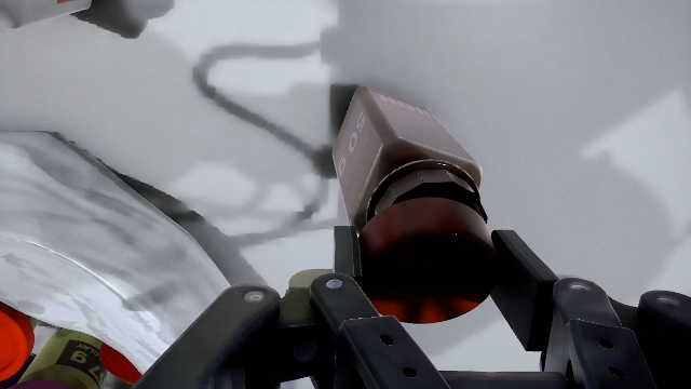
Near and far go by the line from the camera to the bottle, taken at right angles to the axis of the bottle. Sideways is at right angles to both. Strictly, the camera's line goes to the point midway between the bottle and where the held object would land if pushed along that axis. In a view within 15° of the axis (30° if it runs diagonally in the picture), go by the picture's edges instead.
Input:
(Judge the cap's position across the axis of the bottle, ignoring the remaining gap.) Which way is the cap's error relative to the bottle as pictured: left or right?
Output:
Left
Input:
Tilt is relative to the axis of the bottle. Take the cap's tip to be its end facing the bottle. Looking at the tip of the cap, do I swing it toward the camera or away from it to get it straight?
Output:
Away
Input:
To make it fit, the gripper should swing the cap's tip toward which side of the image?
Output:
Left
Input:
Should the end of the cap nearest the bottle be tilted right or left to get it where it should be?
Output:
left
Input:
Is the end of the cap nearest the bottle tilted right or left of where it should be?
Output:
right
